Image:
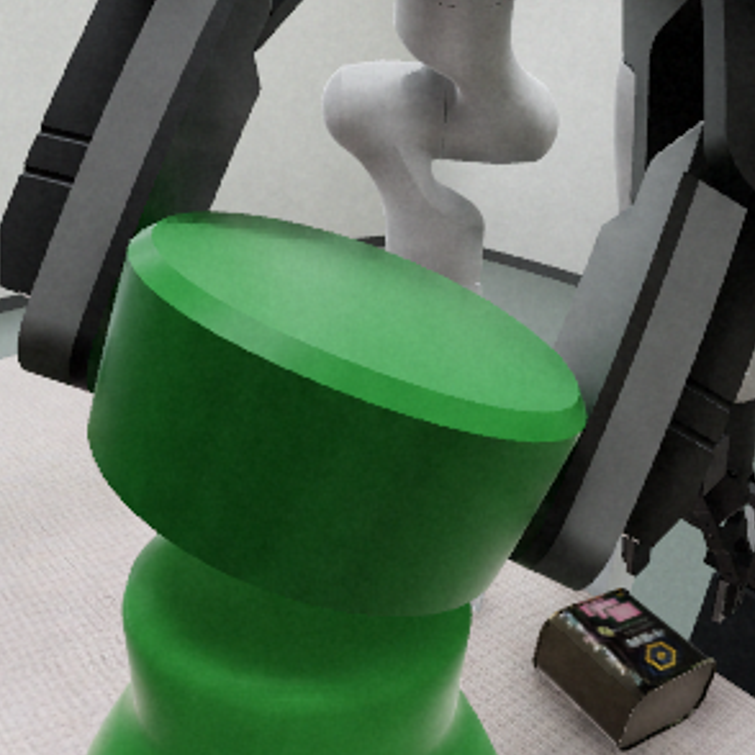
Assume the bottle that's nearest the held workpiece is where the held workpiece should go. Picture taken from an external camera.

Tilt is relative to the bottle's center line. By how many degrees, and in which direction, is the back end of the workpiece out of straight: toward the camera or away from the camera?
3°, toward the camera
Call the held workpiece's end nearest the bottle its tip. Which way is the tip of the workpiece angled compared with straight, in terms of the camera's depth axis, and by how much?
Away from the camera, 3°
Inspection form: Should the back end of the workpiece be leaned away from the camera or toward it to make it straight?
The back end should be leaned 3° away from the camera.
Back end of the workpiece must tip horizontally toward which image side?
Left
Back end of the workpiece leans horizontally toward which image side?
Right
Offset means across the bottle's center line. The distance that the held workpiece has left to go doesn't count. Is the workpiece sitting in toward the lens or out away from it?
out
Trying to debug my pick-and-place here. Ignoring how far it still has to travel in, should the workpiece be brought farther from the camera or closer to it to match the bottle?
Closer
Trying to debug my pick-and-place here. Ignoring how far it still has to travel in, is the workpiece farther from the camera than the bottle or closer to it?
Farther
